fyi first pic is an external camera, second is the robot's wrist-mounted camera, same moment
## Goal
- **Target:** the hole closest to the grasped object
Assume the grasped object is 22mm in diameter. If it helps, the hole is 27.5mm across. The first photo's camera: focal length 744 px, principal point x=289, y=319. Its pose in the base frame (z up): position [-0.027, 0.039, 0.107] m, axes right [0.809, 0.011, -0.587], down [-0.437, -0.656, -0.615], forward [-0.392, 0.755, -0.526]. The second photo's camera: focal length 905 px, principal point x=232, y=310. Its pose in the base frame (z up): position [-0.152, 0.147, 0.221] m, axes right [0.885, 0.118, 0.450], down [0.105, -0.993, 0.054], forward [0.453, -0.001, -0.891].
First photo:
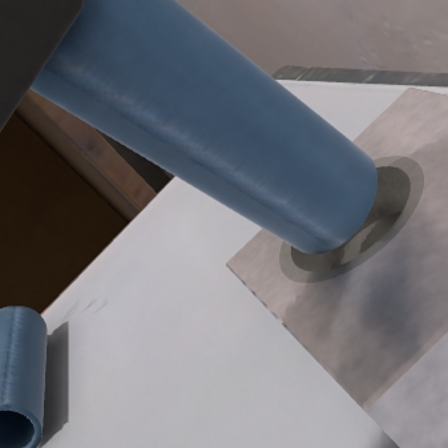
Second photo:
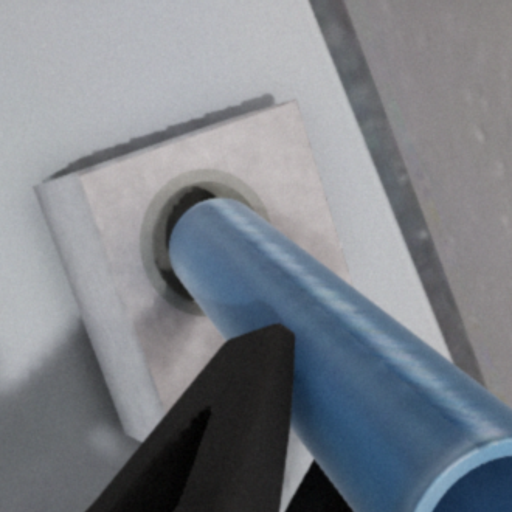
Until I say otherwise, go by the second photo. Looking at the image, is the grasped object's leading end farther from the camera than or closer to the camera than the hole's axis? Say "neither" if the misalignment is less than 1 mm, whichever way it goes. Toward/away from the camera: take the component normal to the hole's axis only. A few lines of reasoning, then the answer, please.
The second photo: leading end at x=217, y=246, hole at x=209, y=243
The first photo: leading end at x=331, y=201, hole at x=348, y=217
Let g be the gap along the axis, d the offset away from the second photo's camera, and s the offset downward in the second photo
s ≈ 0.9 mm
In the second photo it looks 1.9 mm out along the axis: 0.43 g + 0.9 d = 1.9
In the first photo it looks 4.3 mm out along the axis: 0.88 g - 0.07 d - 0.48 s = 4.3
Solving: g = 5.3 mm, d = -0.4 mm
=> neither
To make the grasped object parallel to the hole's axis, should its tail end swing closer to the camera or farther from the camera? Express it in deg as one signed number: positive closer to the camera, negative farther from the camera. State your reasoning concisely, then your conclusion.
Leading end at x=217, y=246
50 mm back along its center line: x=293, y=323
If it were straight, that would be at x=345, y=244
The difference has a component of 44.7 px closer to the camera
At about 5.01 px/mm, that's 44.7 / 5.01 = 8.9 mm
Its tail end leans asin(8.9 / 50) = 10° that way, so its leading end points farther from the camera
=> -10
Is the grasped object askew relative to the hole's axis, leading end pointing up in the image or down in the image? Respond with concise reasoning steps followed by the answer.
Leading end at x=217, y=246
50 mm back along its center line: x=293, y=323
If it were straight, that would be at x=345, y=244
The difference has a component of 77.6 px down in the image
At about 5.88 px/mm, that's 77.6 / 5.88 = 13.2 mm
Its tail end leans asin(13.2 / 50) = 15° that way, so its leading end points up in the image
=> Up
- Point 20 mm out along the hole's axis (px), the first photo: x=287, y=141
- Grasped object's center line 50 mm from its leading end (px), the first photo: x=113, y=50
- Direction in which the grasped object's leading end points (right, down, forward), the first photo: [0.67, 0.33, 0.66]
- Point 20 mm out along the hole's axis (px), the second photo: x=250, y=241
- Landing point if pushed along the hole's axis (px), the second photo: x=207, y=247
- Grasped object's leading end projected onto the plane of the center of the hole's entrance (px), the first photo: x=346, y=221
